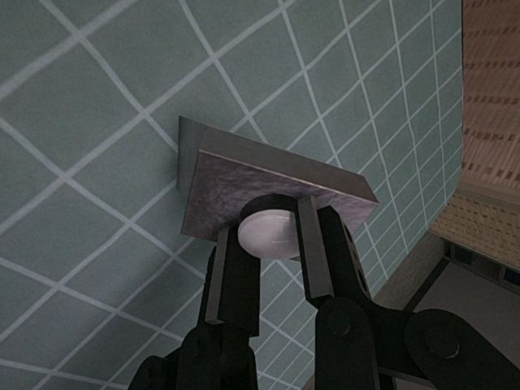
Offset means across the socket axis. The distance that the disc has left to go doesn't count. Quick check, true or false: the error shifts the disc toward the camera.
True
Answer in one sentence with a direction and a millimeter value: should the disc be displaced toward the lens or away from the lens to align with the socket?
It should be displaced 2.6 mm away from the lens.
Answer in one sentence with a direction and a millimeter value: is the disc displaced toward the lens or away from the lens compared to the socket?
It is displaced 2.6 mm toward the lens.
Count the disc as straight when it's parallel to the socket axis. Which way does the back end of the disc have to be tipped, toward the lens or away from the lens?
Toward the lens
